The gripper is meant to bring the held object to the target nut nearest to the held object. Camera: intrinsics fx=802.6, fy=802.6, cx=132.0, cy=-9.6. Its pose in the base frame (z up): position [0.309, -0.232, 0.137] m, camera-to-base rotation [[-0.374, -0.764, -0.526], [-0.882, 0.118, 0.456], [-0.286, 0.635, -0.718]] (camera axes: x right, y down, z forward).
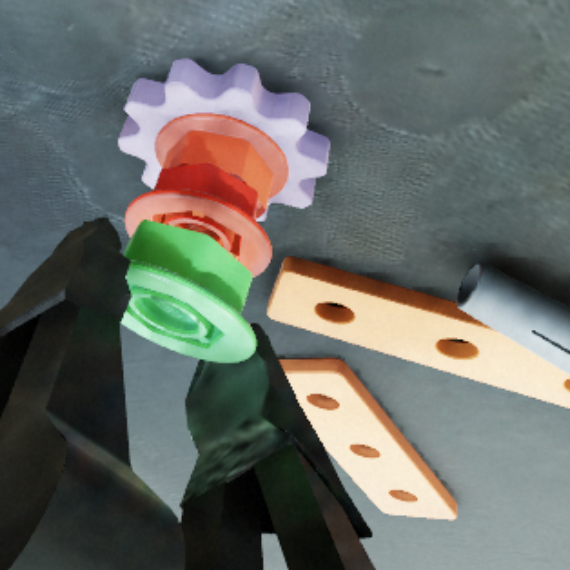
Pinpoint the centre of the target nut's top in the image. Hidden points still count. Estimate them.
(195, 242)
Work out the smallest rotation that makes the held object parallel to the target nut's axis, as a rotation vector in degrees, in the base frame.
[8, 4, 0]
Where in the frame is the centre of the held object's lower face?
(188, 257)
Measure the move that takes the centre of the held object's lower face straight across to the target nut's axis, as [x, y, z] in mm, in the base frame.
[-19.5, 9.9, 0.0]
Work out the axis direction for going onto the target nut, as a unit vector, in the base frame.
[0.00, 0.00, -1.00]
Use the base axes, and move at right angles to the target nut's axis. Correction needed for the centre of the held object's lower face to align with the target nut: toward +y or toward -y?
+y
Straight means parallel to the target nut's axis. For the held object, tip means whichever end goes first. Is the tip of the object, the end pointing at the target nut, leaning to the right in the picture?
Yes
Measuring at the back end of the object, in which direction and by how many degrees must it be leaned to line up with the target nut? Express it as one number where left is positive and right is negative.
-6°
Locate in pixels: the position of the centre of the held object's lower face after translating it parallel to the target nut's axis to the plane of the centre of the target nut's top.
(207, 188)
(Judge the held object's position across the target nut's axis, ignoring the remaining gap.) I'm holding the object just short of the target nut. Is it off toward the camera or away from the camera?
It's off toward the camera.
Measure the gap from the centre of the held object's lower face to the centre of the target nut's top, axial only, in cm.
1.68
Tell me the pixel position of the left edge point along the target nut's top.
(123, 219)
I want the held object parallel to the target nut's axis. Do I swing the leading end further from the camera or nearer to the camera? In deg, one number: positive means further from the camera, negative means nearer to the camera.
7
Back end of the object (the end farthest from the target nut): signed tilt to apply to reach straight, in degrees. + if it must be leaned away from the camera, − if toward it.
-7°
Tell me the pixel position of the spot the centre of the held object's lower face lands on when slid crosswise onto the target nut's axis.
(177, 309)
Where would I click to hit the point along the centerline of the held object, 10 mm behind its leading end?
(170, 304)
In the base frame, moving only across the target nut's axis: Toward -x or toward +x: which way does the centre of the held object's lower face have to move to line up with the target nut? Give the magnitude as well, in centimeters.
1.95 cm -x
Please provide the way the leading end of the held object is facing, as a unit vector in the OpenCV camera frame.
[0.39, -0.69, 0.61]
